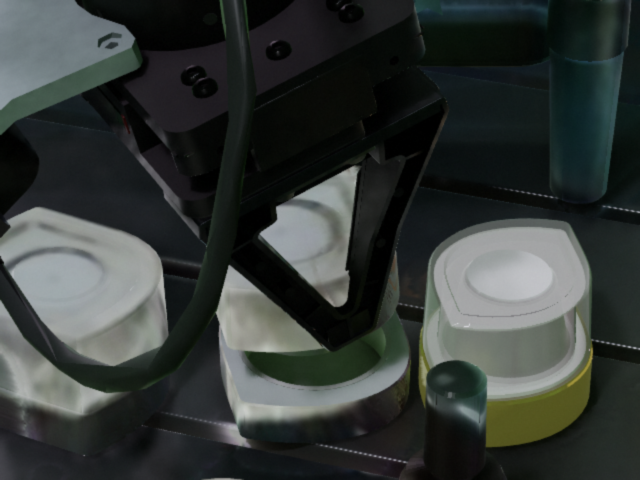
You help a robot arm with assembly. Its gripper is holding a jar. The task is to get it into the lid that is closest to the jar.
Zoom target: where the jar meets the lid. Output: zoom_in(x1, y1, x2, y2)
zoom_in(160, 150, 450, 440)
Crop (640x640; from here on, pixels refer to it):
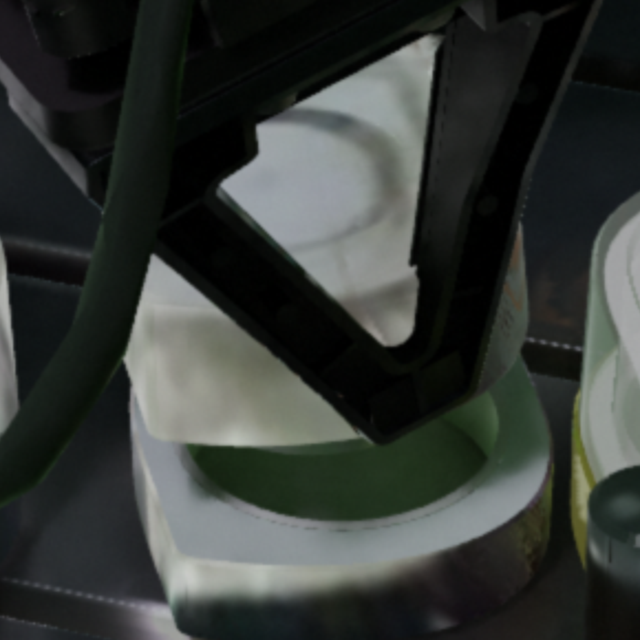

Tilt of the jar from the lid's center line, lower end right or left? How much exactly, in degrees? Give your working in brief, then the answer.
Lower end at (320,361)
20 mm back along its center line: (311,228)
If it were straight, that would be at (319,226)
The difference has a component of 8.5 px left
At about 8.46 px/mm, that's 8.5 / 8.46 = 1.0 mm
Its top leans asin(1.0 / 20) = 3° that way, so its lower end points right
Answer: 3° right

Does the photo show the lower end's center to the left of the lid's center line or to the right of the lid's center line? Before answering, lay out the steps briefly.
Lower end at (320,361), lid at (340,421)
Gap along the axis ≈ 6.1 mm
Pushed straight in, it lands at (320,401)
Its miss has a component of 19.5 px left
Scale that way ≈ 8.28 px/mm
Offset = 19.5 / 8.28 = 2.4 mm
Answer: left

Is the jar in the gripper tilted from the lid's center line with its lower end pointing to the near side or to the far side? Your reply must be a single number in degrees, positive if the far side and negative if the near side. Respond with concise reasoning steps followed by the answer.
Lower end at (320,361)
20 mm back along its center line: (311,228)
If it were straight, that would be at (319,226)
The difference has a component of 1.9 px to the near side
At about 4.94 px/mm, that's 1.9 / 4.94 = 0.4 mm
Its top leans asin(0.4 / 20) = 1° that way, so its lower end points to the far side
Answer: 1

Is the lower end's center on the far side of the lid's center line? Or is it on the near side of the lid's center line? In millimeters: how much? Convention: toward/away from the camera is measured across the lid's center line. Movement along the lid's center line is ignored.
3.8 mm to the far side

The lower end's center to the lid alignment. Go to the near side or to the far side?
near side

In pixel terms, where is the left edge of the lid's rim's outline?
(182,421)

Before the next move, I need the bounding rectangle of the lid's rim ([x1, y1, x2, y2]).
[186, 328, 495, 518]

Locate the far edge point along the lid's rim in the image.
(339,326)

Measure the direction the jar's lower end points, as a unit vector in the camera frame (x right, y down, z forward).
[0.05, 0.80, 0.59]

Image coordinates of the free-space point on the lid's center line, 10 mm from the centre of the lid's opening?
(340,354)

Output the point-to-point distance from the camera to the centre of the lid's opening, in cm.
65.9 cm

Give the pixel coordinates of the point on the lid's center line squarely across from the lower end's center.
(340,380)

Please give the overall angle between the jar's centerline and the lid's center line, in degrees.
3
